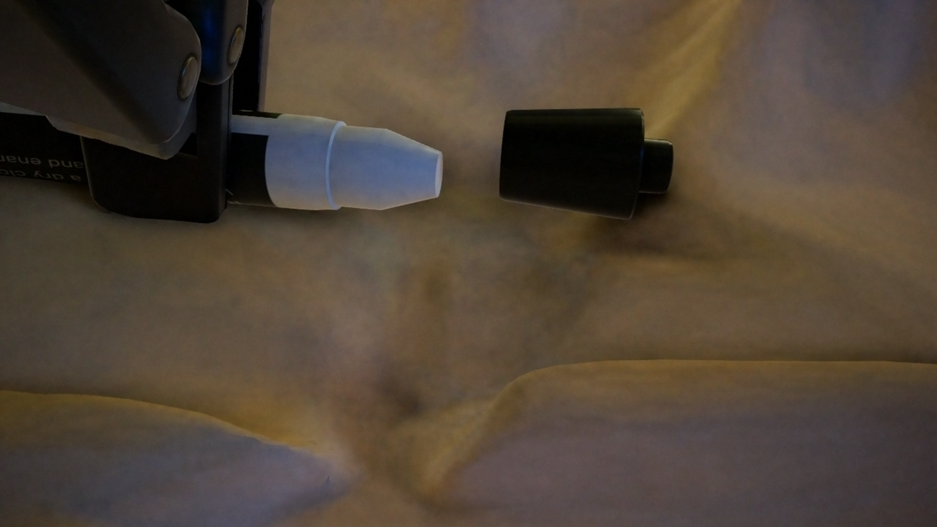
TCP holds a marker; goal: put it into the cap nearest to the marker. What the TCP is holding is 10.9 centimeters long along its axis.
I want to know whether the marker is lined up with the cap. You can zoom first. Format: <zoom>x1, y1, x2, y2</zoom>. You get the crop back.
<zoom>110, 0, 560, 450</zoom>
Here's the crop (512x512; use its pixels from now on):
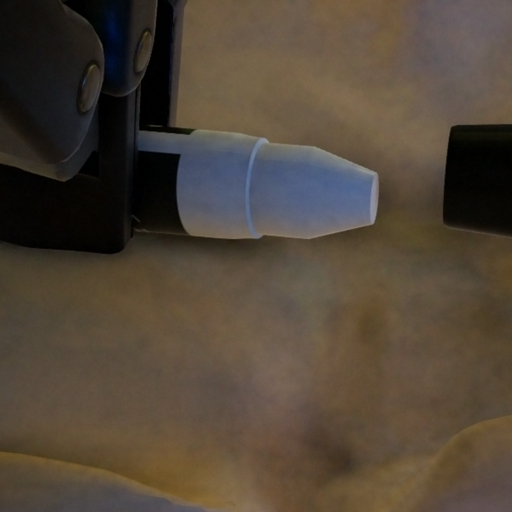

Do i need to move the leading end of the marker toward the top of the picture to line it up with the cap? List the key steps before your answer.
Leading end at [374, 198], cap at [448, 176]
Gap along the axis ≈ 11.0 mm
Pushed straight in, it lands at [444, 203]
Its miss has a component of 27.5 px toward the bottom of the picture
Scale that way ≈ 6.5 px/mm
Offset = 27.5 / 6.5 = 4.2 mm
So: yes

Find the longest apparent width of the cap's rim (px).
94

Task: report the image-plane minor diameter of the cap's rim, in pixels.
6

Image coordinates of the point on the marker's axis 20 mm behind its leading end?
[249, 187]

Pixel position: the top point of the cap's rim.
[451, 128]

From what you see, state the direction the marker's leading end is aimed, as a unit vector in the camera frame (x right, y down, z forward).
[0.99, 0.10, -0.10]

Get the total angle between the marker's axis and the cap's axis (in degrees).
1
